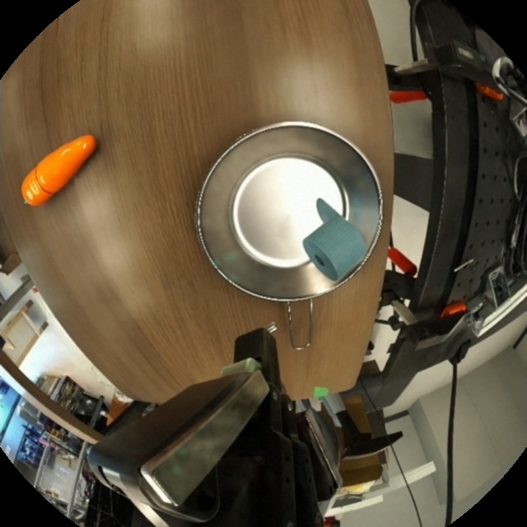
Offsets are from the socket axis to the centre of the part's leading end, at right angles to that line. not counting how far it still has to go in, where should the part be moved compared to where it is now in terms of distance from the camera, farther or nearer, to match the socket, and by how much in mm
nearer, 5.4 mm
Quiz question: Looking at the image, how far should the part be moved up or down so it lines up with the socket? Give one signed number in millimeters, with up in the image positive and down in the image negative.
+13.3 mm
